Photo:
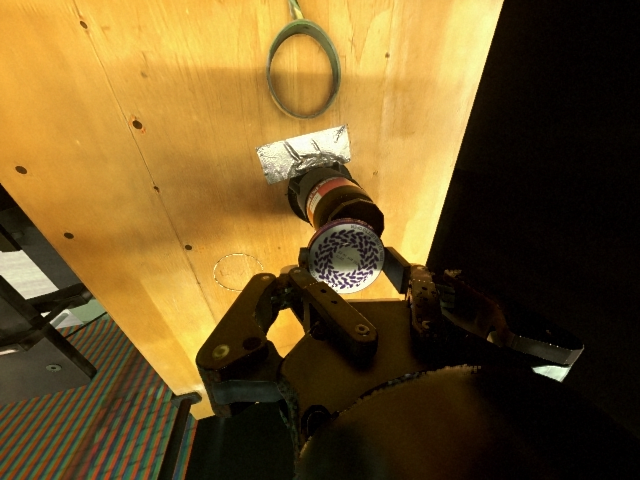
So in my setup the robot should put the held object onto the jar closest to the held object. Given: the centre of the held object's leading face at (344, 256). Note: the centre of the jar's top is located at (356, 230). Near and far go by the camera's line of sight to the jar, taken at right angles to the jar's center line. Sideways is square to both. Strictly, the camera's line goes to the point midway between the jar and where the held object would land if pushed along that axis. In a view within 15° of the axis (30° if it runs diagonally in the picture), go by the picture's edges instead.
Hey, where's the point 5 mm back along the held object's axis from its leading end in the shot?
(345, 258)
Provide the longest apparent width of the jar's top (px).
62 px
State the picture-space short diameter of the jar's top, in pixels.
50 px
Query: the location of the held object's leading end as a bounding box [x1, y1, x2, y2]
[305, 218, 382, 289]
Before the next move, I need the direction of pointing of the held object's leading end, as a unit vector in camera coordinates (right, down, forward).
[-0.07, -0.33, 0.94]
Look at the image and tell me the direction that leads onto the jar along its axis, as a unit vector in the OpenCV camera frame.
[-0.24, -0.48, 0.85]
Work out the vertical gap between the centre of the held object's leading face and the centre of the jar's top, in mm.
25.6 mm
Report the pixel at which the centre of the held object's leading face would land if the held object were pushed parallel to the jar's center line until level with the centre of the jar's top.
(335, 241)
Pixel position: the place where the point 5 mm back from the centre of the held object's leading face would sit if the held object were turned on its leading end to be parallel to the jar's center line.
(346, 259)
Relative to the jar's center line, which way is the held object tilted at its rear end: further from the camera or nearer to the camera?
Nearer
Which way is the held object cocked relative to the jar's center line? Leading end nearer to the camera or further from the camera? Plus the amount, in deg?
Further, 13.5 degrees
